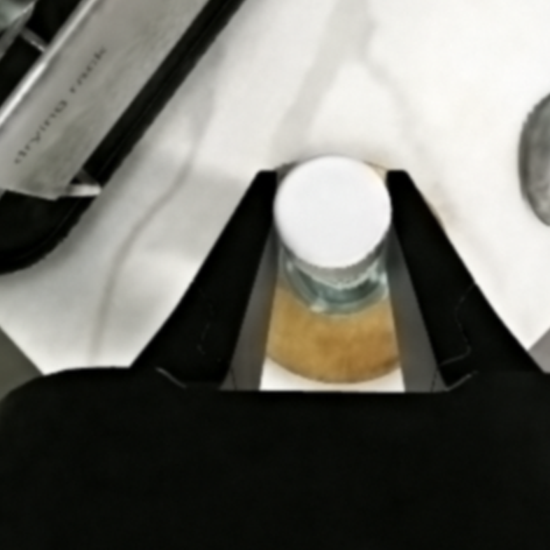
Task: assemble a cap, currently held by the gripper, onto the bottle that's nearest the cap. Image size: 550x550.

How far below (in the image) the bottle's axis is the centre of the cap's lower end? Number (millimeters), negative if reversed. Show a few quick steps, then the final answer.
Leading end at (333,228), bottle at (338,252)
Gap along the axis ≈ 19.4 mm
Pushed straight on, it lands at (334,231)
Its miss has a component of 20.3 px up in the image
Scale that way ≈ 4.14 px/mm
Offset = 20.3 / 4.14 = 4.9 mm
=> -4.9

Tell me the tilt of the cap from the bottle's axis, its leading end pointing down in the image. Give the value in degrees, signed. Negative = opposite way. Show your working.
Leading end at (333,228)
20 mm back along its center line: (331,210)
If it were straight, that would be at (331,223)
The difference has a component of 13.1 px up in the image
At about 5.26 px/mm, that's 13.1 / 5.26 = 2.5 mm
Its top leans asin(2.5 / 20) = 7° that way, so its leading end points down in the image
=> 7

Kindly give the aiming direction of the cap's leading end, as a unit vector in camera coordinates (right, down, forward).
[0.07, 0.17, 0.98]

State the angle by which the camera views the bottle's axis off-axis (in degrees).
1°
